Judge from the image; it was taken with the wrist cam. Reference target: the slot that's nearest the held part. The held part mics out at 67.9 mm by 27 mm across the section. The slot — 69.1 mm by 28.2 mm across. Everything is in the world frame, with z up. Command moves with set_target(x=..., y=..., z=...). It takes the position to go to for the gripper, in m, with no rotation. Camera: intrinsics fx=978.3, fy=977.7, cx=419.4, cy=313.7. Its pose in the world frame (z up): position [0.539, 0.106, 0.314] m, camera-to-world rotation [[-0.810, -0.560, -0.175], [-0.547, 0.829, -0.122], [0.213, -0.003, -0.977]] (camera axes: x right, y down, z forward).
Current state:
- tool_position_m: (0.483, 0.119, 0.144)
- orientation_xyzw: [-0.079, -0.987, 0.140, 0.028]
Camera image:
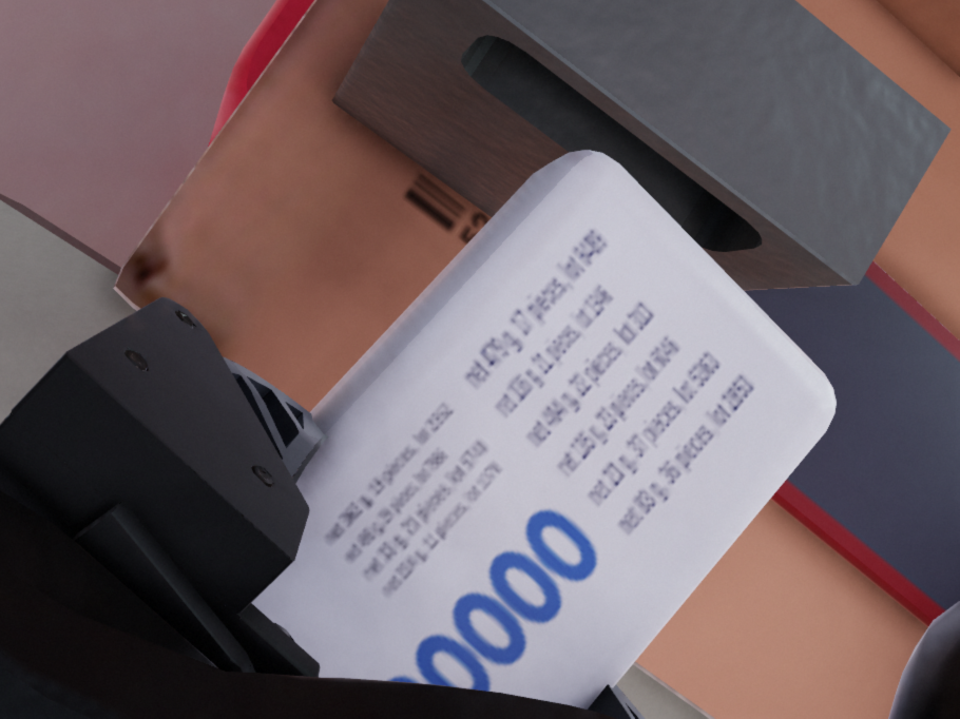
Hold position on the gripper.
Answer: set_target(x=0.483, y=0.119, z=0.144)

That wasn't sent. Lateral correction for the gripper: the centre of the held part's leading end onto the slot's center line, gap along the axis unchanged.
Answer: set_target(x=0.505, y=0.119, z=0.124)
